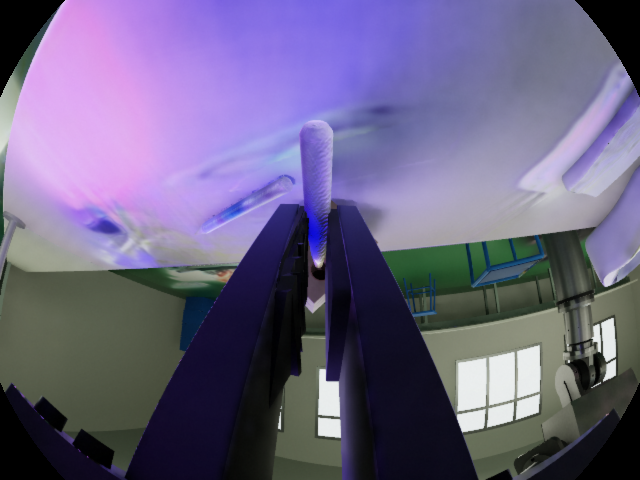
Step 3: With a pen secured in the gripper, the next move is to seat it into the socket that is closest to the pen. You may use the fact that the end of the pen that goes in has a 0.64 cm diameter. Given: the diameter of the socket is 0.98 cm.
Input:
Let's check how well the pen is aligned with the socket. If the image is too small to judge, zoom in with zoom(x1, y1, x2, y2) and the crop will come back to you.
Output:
zoom(250, 190, 350, 290)
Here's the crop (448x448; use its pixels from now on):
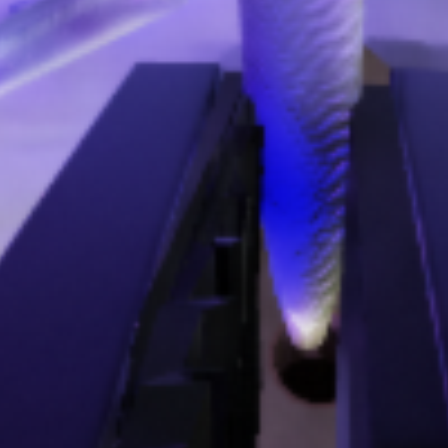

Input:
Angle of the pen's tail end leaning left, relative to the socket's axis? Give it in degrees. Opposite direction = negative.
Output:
5

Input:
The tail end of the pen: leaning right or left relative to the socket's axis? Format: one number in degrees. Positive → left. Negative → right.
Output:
5

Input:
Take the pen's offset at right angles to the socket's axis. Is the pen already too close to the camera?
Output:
Yes

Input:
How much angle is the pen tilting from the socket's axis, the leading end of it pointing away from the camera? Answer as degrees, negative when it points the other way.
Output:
-11

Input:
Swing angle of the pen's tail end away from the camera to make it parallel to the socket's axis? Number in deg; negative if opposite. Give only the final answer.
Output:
-11
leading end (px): (307, 337)
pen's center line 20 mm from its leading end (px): (306, 211)
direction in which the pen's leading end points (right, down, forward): [0.00, 0.59, 0.80]
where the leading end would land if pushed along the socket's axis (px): (304, 364)
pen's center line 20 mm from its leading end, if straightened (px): (319, 256)
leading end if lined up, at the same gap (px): (326, 330)
